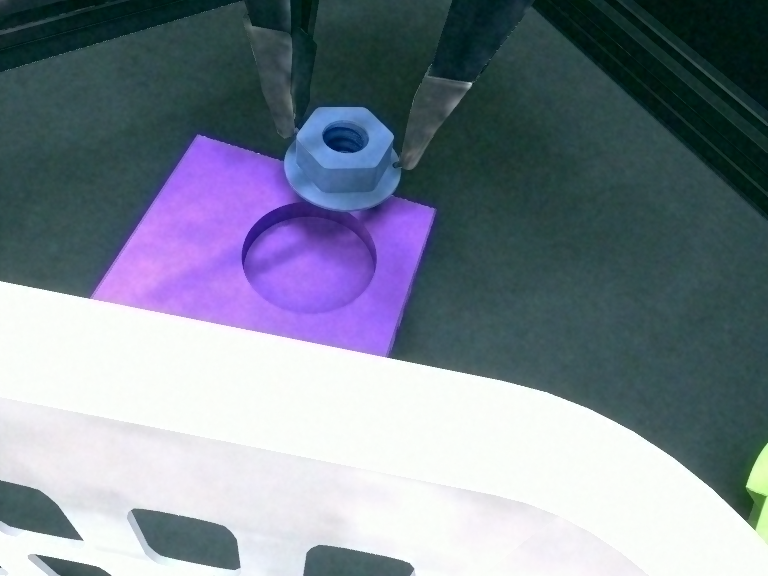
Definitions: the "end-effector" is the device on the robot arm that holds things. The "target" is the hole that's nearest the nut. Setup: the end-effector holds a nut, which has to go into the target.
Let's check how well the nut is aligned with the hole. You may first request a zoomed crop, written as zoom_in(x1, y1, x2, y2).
zoom_in(160, 40, 560, 440)
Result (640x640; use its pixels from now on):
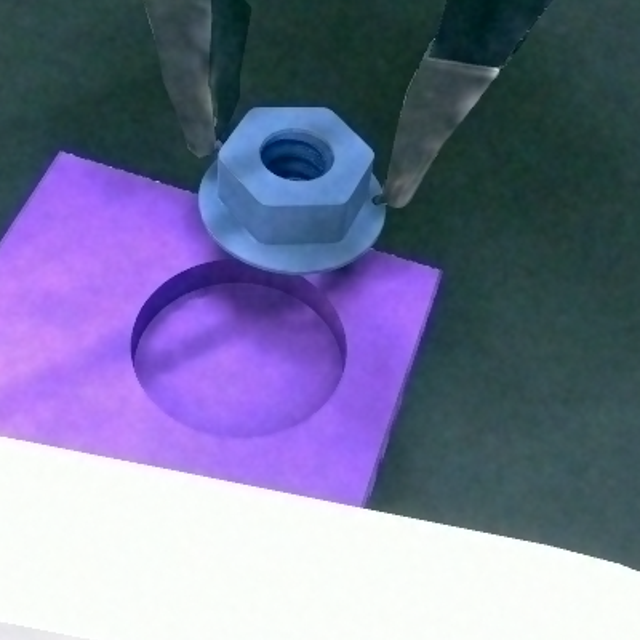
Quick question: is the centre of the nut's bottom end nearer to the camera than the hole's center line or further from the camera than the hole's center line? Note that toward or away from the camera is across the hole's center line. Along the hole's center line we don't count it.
further
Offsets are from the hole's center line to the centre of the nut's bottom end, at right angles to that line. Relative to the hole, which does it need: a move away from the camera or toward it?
toward
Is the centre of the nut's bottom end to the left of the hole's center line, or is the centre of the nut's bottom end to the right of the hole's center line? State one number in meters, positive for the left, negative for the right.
-0.008
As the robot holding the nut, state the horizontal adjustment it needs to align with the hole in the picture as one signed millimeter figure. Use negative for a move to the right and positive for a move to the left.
+8 mm
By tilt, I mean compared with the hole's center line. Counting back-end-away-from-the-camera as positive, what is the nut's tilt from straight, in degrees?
3 degrees
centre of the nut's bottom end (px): [292, 205]
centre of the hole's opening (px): [240, 343]
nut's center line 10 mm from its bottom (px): [296, 164]
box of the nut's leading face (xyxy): [198, 141, 384, 276]
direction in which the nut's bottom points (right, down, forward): [-0.12, 0.56, 0.82]
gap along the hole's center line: 0.012 m
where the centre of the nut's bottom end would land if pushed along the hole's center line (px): [289, 249]
